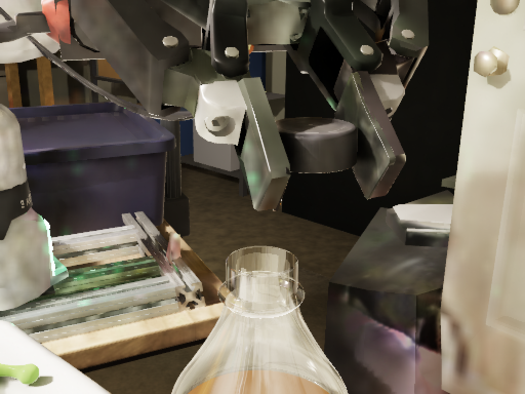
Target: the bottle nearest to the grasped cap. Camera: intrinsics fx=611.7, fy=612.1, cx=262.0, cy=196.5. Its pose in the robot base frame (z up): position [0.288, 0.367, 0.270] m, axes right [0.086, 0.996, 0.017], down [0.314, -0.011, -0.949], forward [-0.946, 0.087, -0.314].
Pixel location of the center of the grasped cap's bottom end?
[310, 160]
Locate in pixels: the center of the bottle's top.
[262, 259]
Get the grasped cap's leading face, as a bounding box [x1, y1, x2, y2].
[264, 149, 356, 173]
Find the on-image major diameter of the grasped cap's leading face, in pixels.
93 px
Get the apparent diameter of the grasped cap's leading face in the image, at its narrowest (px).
25 px
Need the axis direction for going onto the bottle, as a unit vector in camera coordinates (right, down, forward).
[-0.02, 0.95, 0.31]
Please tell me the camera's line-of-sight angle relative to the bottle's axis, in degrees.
66 deg
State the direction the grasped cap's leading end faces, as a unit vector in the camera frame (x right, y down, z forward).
[0.00, 0.95, 0.32]
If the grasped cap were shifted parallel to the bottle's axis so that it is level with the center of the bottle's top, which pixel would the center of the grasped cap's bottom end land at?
[306, 252]
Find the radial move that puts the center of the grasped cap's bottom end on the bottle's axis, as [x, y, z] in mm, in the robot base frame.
[4.6, -15.6, 0.0]
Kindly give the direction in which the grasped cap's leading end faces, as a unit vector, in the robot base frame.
[-0.01, 0.02, -1.00]
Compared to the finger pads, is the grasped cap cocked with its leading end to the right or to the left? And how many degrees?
0 deg
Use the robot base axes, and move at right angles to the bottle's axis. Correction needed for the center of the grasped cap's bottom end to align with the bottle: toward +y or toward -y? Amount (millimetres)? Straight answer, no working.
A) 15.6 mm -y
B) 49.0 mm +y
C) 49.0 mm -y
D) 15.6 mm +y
A
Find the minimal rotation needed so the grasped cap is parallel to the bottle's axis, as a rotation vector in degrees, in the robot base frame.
[-1, 0, 0]
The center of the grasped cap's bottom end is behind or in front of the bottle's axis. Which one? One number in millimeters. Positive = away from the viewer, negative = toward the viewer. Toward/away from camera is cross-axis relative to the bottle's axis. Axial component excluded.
+6.6
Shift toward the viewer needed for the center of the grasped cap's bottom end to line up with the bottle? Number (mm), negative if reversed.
+6.6
